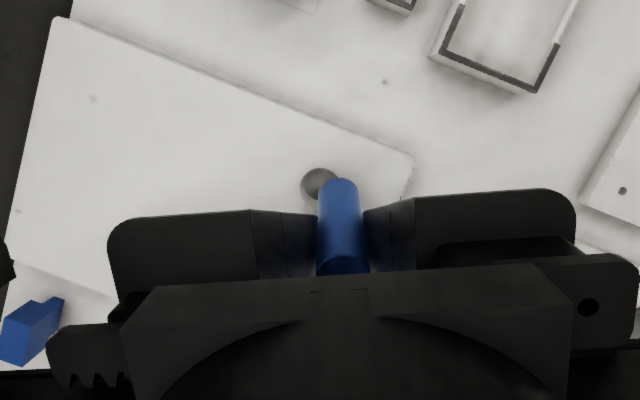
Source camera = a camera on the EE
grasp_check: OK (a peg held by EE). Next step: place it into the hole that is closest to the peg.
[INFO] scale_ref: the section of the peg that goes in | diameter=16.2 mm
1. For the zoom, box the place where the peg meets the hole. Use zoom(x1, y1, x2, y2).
zoom(260, 170, 430, 340)
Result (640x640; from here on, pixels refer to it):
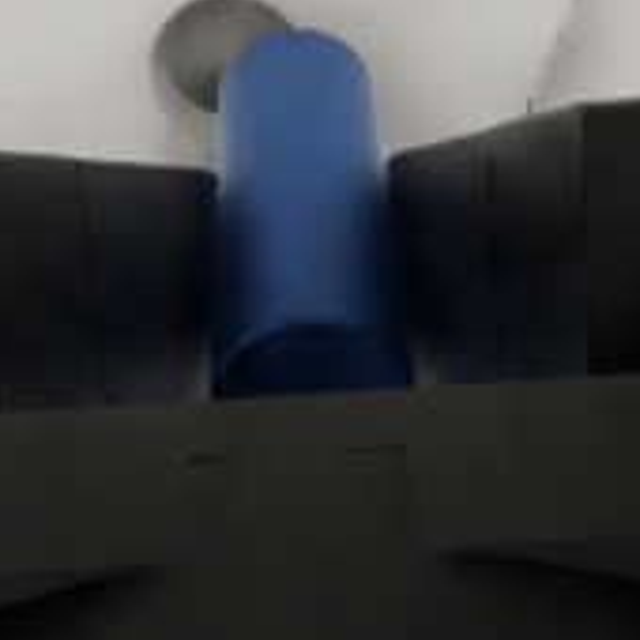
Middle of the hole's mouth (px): (227, 70)
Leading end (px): (296, 95)
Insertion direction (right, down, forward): [0.05, -0.24, 0.97]
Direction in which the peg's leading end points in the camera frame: [0.02, -0.48, 0.88]

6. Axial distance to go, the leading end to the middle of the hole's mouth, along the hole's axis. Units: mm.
Unclear when looking along the axis: probably 0 to 12 mm. A side view would settle it.
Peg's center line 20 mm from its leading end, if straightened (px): (293, 144)
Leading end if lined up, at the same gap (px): (224, 80)
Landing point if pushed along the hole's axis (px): (296, 84)

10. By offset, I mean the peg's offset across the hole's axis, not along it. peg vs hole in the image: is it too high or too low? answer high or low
low

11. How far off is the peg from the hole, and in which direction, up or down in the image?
1.5 mm down

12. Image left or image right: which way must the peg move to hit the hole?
Image left

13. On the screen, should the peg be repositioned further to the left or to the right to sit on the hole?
It should be repositioned further to the left.

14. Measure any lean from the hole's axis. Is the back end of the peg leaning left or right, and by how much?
Right, 2°

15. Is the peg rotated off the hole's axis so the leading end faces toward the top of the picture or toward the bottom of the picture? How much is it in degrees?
15° up

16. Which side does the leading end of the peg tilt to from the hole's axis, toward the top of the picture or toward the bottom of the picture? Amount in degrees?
15° up
